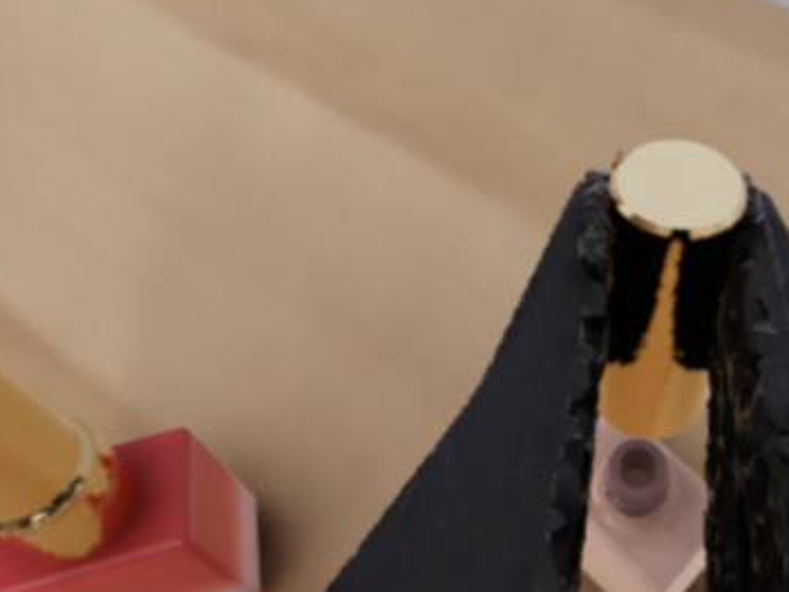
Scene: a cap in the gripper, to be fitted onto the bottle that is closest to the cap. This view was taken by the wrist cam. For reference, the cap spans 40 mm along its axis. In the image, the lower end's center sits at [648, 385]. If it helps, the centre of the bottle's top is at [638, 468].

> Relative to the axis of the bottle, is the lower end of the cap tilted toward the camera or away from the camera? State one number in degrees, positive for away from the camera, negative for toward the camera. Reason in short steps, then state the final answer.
Lower end at [648, 385]
30 mm back along its center line: [669, 242]
If it were straight, that would be at [665, 262]
The difference has a component of 20.8 px away from the camera
At about 7.41 px/mm, that's 20.8 / 7.41 = 2.8 mm
Its rear end leans asin(2.8 / 30) = 5° that way, so its lower end points toward the camera
=> -5

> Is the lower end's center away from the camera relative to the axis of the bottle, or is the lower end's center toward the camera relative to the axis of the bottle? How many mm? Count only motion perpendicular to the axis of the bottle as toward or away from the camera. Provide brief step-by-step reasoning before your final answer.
Lower end at [648, 385], bottle at [638, 468]
Gap along the axis ≈ 29.1 mm
Pushed straight on, it lands at [637, 463]
Its miss has a component of 4.9 px away from the camera
Scale that way ≈ 5.92 px/mm
Offset = 4.9 / 5.92 = 0.8 mm
=> away, 0.8 mm
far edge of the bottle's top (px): [642, 438]
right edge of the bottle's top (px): [668, 473]
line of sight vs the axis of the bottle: 20°
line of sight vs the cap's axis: 31°
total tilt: 5°
